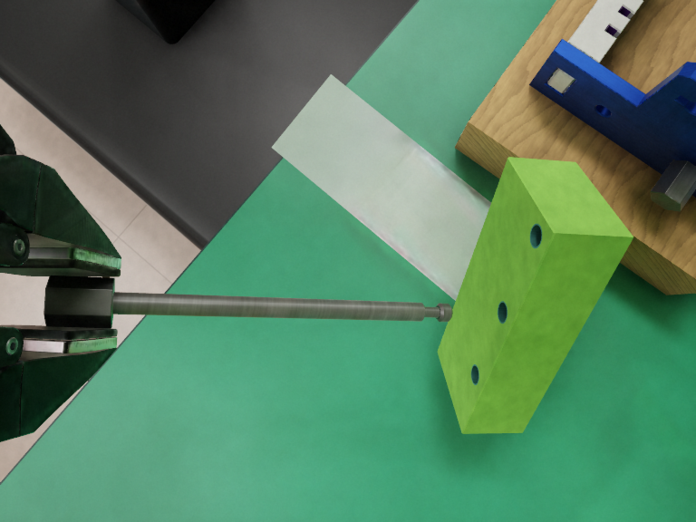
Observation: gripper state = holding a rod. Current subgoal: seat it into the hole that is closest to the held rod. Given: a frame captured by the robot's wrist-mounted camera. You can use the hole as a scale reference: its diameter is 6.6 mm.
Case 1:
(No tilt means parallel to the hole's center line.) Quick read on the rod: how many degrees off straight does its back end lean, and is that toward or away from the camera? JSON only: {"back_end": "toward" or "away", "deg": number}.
{"back_end": "toward", "deg": 8}

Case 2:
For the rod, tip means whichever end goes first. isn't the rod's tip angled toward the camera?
no

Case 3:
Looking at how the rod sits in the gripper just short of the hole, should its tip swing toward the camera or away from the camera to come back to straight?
Its tip should swing 8° toward the camera.

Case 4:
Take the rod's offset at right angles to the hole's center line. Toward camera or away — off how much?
1.5 mm toward the camera.
